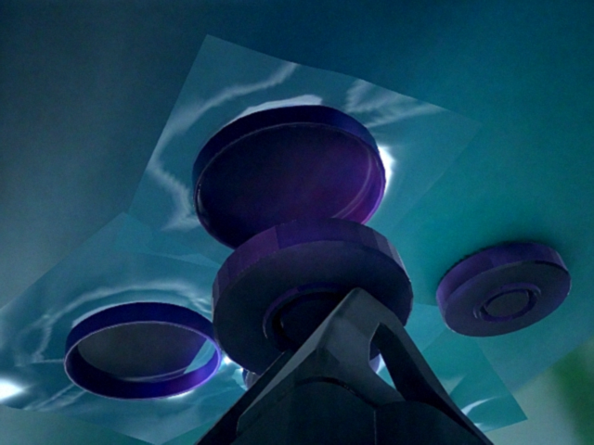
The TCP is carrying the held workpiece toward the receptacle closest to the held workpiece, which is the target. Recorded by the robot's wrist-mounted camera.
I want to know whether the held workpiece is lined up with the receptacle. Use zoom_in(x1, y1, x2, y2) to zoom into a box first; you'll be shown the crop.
zoom_in(120, 0, 490, 370)
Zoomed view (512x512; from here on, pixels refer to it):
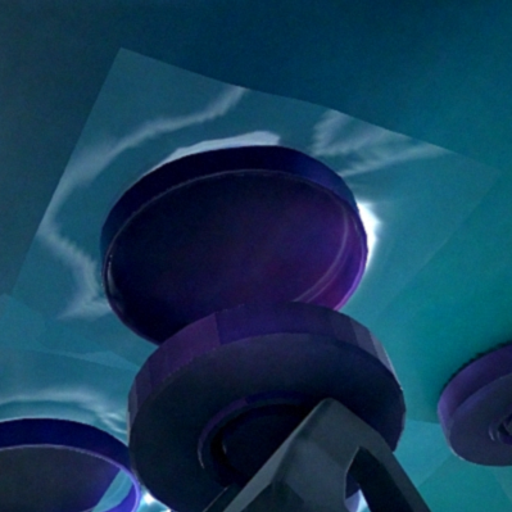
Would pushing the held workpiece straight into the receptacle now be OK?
No. Tilt the held workpiece's back end 9° away from the camera, pivoting on its leading end. Then guide it straight in.
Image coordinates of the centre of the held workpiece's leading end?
(260, 398)
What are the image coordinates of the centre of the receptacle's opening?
(236, 273)
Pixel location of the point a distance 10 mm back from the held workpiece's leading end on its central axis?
(268, 434)
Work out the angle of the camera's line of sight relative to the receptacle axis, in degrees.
47
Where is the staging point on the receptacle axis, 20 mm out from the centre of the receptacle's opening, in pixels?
(249, 340)
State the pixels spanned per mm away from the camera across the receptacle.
2.9
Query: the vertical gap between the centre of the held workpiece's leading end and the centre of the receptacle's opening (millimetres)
35.8
